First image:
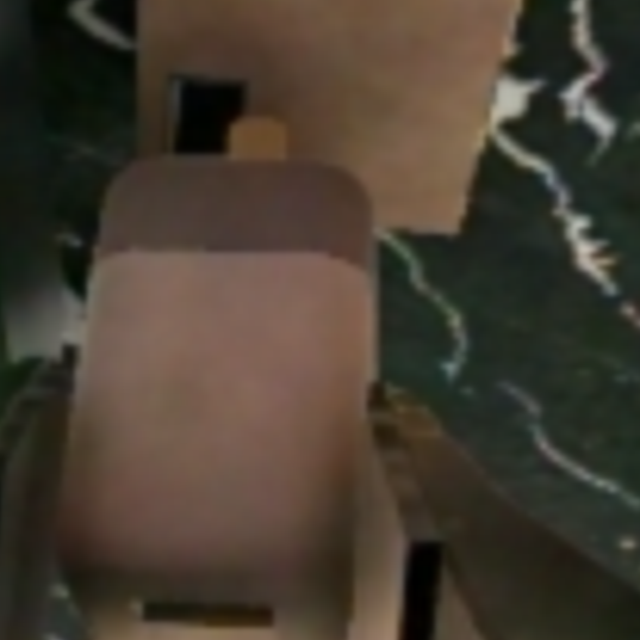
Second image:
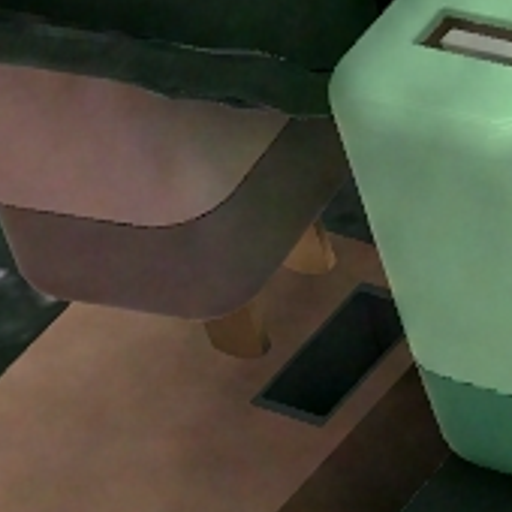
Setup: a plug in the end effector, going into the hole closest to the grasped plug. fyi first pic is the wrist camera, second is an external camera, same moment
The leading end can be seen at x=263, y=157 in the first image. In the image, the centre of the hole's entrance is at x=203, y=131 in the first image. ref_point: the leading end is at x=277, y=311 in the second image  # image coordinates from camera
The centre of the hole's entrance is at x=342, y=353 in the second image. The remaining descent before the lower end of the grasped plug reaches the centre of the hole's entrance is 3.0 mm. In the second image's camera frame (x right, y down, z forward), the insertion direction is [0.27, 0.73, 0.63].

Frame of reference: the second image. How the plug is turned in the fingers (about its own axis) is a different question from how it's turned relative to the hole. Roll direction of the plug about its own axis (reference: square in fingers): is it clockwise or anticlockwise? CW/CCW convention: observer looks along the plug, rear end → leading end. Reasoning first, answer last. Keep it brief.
Across its leading end, its midline runs from x=250, y=307 to x=304, y=316
Square in the fingers, that would run from x=252, y=305 to x=302, y=318
So it's rolled about 6° anticlockwise
Answer: anticlockwise
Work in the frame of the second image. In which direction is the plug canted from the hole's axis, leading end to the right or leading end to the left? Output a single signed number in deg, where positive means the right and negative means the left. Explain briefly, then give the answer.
Leading end at x=277, y=311
20 mm back along its center line: x=219, y=152
If it were straight, that would be at x=217, y=156
The difference has a component of 3.0 px to the right
At about 10.59 px/mm, that's 3.0 / 10.59 = 0.3 mm
Its rear end leans asin(0.3 / 20) = 1° that way, so its leading end points to the left
Answer: -1
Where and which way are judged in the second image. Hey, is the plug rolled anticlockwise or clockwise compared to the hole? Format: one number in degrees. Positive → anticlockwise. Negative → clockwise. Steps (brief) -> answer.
Across its leading end, its midline runs from x=250, y=307 to x=304, y=316
Matched to the hole, that would run from x=253, y=304 to x=301, y=319
So it's rolled about 8° anticlockwise
Answer: 8
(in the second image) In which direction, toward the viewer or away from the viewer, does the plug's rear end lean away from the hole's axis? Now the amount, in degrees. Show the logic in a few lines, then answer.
If it were straight, the plug would be seen about 52° from end-on
It's seen about 53° from end-on
Its rear end leans 53 - 52 = 1° away from the viewer, so its leading end points toward the viewer
Answer: away, 1°
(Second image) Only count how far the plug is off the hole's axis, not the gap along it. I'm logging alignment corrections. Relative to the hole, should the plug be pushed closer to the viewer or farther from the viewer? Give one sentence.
It should be pushed closer to the viewer.
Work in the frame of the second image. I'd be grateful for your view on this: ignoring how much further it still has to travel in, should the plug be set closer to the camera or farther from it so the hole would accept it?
closer
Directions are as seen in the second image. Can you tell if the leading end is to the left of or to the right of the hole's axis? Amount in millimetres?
left, 4.4 mm
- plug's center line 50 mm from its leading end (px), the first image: x=225, y=547
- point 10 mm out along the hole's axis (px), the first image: x=194, y=195
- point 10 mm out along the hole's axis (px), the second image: x=313, y=277
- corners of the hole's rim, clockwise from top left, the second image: x=359, y=290, x=423, y=310, x=324, y=418, x=260, y=397
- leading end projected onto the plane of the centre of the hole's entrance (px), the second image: x=286, y=334
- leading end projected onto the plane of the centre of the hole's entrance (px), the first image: x=265, y=139
